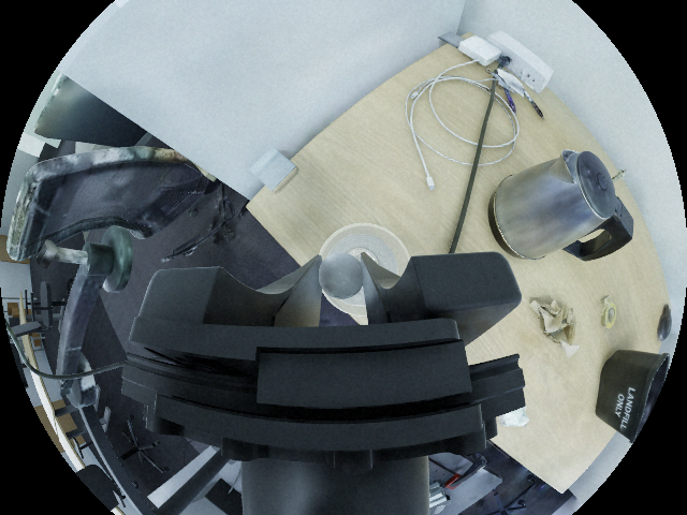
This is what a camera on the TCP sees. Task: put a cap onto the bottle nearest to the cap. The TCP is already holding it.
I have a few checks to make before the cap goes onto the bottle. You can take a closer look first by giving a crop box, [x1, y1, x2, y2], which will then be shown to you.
[290, 230, 410, 350]
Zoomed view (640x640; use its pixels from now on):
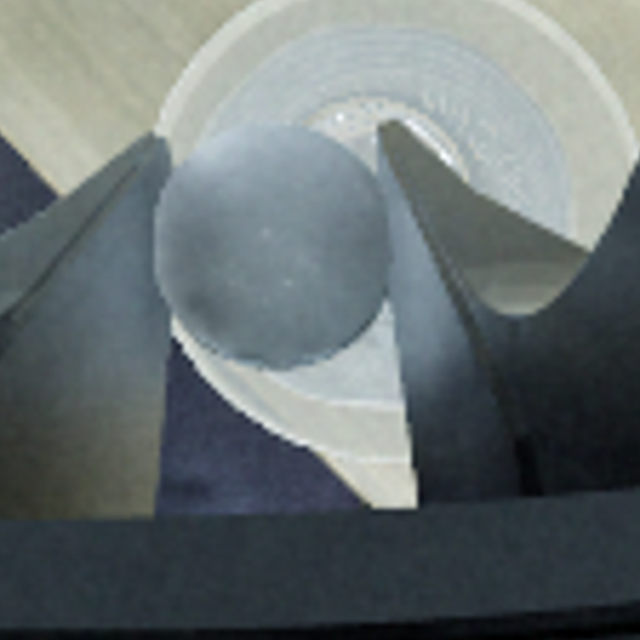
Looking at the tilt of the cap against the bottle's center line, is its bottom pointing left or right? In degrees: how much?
3.7° left
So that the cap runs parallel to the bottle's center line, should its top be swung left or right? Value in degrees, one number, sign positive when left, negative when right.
3.7
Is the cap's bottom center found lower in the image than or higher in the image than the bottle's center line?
lower
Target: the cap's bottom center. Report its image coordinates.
(276, 247)
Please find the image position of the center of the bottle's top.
(368, 198)
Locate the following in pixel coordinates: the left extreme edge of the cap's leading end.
(155, 247)
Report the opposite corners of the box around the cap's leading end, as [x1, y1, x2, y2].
[155, 126, 399, 370]
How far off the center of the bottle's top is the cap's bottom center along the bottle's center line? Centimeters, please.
Can't tell exactly when looking along the axis: probably 0 to 1.4 cm. A side view would settle it.
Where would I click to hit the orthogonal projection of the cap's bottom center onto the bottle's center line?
(365, 194)
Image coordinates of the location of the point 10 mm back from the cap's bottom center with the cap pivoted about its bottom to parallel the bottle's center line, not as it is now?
(266, 246)
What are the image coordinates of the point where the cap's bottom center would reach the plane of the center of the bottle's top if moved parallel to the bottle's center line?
(284, 248)
